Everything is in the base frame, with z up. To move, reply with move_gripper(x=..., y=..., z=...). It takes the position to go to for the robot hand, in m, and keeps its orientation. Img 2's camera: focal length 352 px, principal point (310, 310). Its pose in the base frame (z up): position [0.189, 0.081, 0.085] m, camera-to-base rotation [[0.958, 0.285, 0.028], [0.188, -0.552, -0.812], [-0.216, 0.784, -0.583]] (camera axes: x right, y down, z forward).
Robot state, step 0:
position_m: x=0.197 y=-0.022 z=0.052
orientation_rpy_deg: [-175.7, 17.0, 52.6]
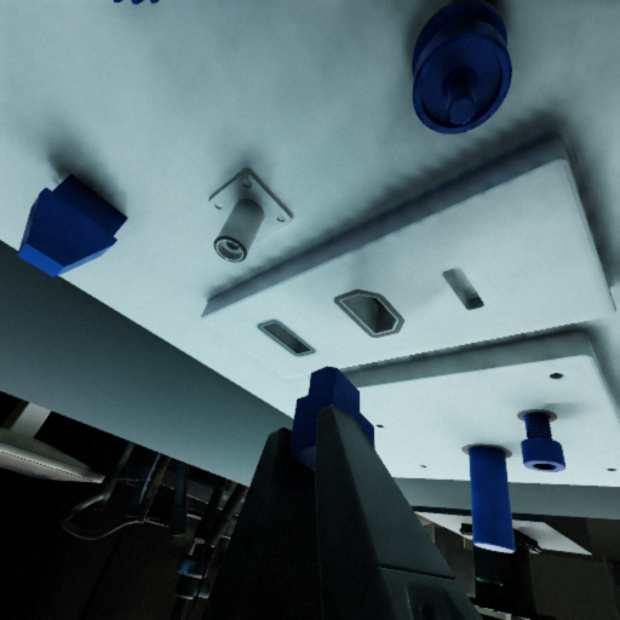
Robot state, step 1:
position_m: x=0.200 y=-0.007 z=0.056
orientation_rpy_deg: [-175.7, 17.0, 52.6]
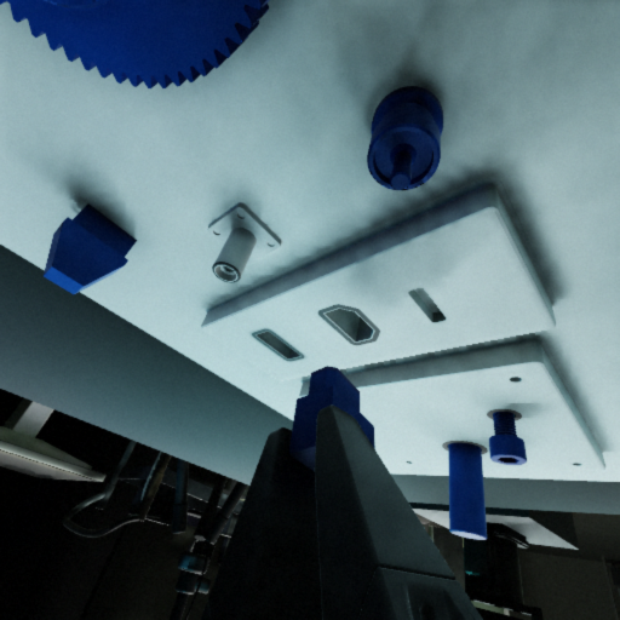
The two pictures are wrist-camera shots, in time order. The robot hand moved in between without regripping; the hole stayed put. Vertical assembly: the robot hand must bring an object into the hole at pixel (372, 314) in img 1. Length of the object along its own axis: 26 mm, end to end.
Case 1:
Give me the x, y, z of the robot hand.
x=0.200 y=-0.007 z=0.056
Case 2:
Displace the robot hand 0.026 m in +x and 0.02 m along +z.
move_gripper(x=0.226, y=-0.007, z=0.076)
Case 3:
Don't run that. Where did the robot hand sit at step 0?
x=0.197 y=-0.022 z=0.052
